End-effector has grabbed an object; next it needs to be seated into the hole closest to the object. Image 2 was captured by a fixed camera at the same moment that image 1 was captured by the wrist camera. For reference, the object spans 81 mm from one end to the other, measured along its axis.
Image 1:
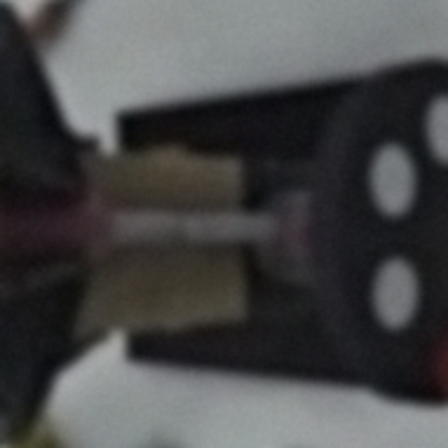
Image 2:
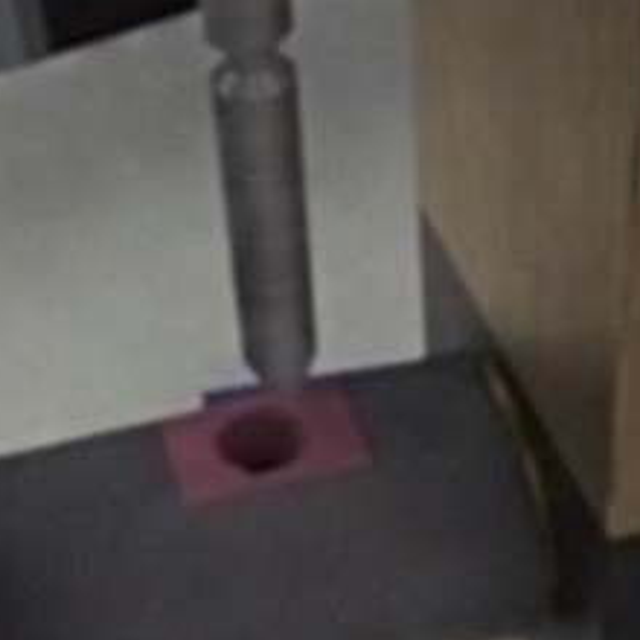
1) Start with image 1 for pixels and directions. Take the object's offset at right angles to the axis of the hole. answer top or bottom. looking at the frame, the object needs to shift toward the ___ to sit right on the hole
bottom
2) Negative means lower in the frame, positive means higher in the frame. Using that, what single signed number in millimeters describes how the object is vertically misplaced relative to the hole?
+3.0 mm
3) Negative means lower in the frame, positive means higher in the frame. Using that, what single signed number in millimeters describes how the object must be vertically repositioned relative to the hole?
-3.0 mm
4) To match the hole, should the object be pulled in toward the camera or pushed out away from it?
Pulled in
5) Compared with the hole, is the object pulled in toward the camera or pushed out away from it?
Pushed out
